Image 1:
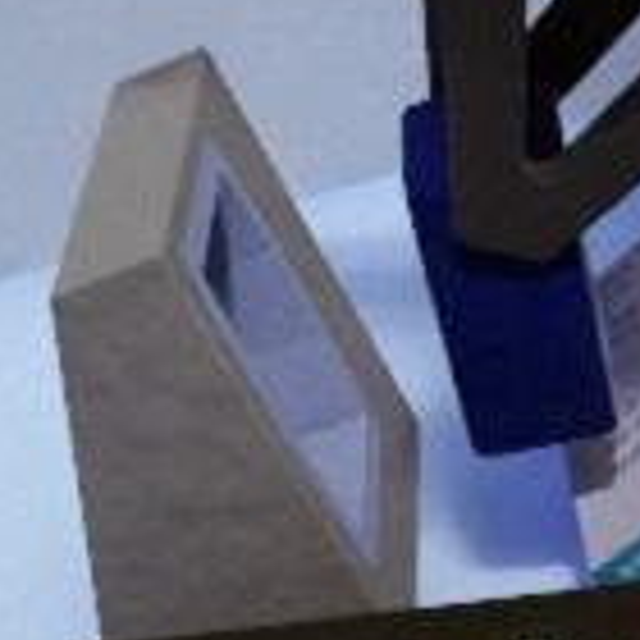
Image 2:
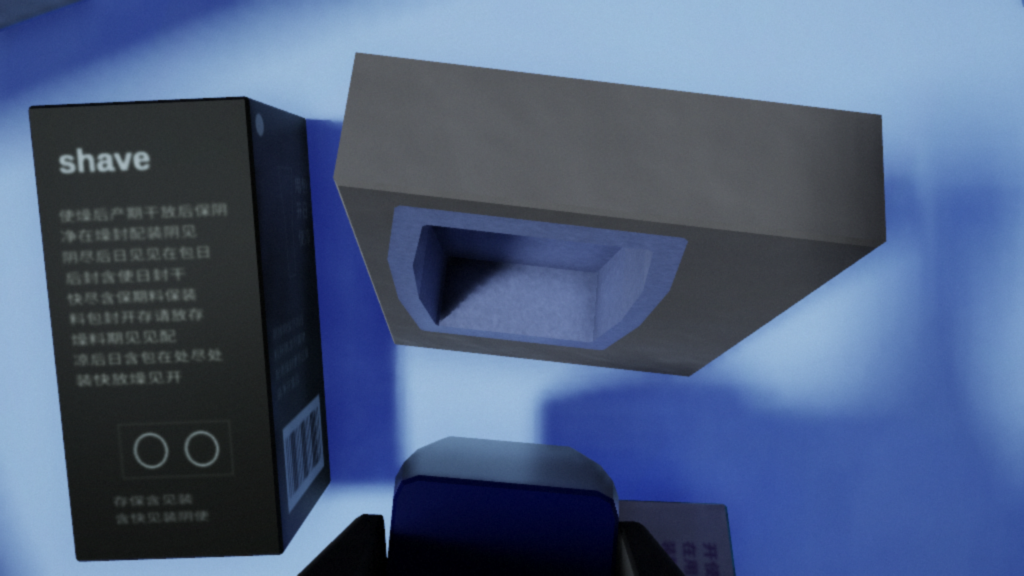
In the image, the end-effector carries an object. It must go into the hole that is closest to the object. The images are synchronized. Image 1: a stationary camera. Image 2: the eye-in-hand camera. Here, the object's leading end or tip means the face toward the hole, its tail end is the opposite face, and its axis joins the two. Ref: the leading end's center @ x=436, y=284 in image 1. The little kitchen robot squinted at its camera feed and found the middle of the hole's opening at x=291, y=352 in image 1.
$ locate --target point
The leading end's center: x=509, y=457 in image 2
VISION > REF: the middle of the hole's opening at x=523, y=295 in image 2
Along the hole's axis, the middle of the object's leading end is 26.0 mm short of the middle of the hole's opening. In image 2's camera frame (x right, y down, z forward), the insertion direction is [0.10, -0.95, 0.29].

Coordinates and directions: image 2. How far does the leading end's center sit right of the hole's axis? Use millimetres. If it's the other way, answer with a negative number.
+0.2
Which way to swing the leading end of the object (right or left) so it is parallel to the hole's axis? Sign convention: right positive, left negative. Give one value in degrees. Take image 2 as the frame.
+1
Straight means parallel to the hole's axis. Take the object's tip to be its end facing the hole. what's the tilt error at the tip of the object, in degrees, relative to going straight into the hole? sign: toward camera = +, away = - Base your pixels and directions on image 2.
+12°
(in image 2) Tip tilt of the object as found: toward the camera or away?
As found, the tip is tilted 12° toward the camera.
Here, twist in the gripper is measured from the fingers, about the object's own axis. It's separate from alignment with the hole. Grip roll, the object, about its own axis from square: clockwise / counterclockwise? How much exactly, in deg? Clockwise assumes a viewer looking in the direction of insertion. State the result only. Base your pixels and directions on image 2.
clockwise, 1°
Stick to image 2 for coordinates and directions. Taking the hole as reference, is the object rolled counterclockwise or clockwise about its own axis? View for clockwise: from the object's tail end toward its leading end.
counterclockwise
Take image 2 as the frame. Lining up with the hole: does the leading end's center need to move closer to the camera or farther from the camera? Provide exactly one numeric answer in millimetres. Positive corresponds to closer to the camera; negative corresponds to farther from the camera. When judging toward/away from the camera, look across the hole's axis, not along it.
-2.0
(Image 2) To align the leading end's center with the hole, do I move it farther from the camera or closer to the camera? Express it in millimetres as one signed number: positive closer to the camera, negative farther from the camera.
-2.0
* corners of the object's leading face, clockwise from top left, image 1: x=398, y=99, x=465, y=353, x=474, y=468, x=402, y=203
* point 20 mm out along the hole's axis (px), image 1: x=406, y=308
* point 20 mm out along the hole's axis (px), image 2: x=511, y=419
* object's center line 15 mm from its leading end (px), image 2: x=500, y=560
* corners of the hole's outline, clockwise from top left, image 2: x=404, y=222, x=671, y=252, x=603, y=343, x=423, y=324
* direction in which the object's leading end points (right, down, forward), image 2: [0.09, -0.99, 0.09]
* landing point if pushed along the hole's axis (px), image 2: x=525, y=291
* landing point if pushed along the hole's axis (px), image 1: x=285, y=342
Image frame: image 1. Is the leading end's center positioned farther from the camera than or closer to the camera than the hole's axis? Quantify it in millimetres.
closer, 1.0 mm
